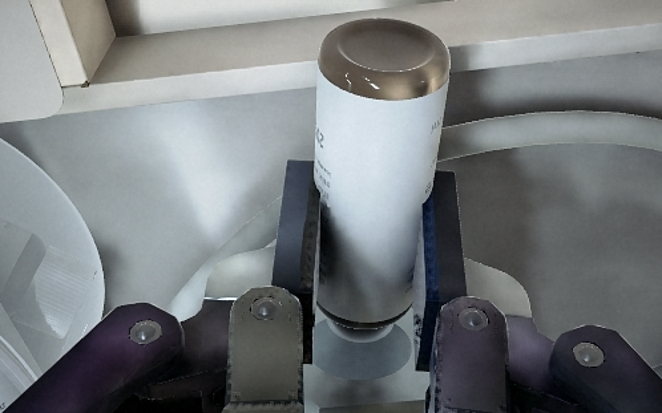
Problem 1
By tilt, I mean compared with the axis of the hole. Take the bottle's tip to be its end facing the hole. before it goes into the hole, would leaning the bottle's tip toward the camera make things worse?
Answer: no

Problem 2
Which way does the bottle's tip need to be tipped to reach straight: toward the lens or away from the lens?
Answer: Toward the lens, by 10°.

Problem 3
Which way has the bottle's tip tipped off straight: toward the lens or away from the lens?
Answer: Away from the lens, by 10°.

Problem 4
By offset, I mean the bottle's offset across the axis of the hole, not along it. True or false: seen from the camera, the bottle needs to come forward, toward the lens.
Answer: False

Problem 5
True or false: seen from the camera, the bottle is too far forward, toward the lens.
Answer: True

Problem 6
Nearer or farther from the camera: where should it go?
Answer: farther
